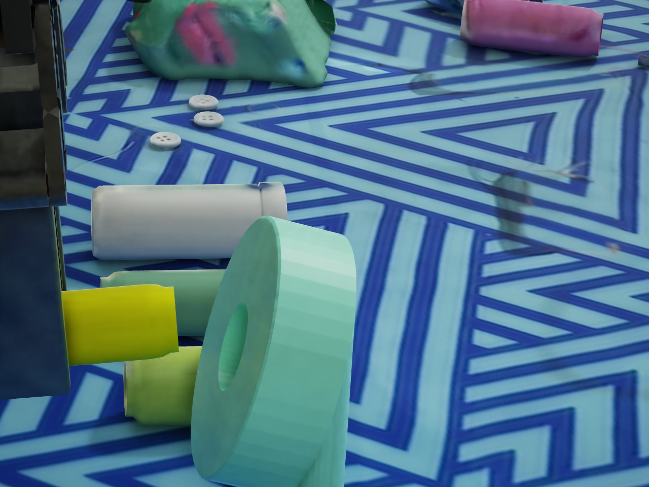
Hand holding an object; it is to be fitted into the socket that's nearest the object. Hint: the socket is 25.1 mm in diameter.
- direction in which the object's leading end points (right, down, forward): [0.99, -0.08, 0.07]

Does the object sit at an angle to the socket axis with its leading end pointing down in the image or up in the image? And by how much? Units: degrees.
18.3° up

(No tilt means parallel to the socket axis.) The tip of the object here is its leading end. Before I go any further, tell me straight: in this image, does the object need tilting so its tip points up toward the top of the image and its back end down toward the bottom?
No
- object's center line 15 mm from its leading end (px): (122, 323)
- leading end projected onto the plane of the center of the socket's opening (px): (232, 332)

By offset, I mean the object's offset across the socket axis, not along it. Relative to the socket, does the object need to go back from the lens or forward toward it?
Forward toward the lens, 5 mm.

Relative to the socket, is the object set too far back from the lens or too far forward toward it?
Too far back from the lens, 5 mm.
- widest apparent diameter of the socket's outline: 91 px
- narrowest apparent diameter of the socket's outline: 21 px
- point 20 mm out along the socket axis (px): (164, 330)
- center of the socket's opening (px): (232, 346)
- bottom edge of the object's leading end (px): (178, 352)

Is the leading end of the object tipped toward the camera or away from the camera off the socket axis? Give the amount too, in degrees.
12.1° toward

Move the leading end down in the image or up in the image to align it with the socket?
down
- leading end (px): (176, 319)
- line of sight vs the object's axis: 89.8°
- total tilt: 21.8°
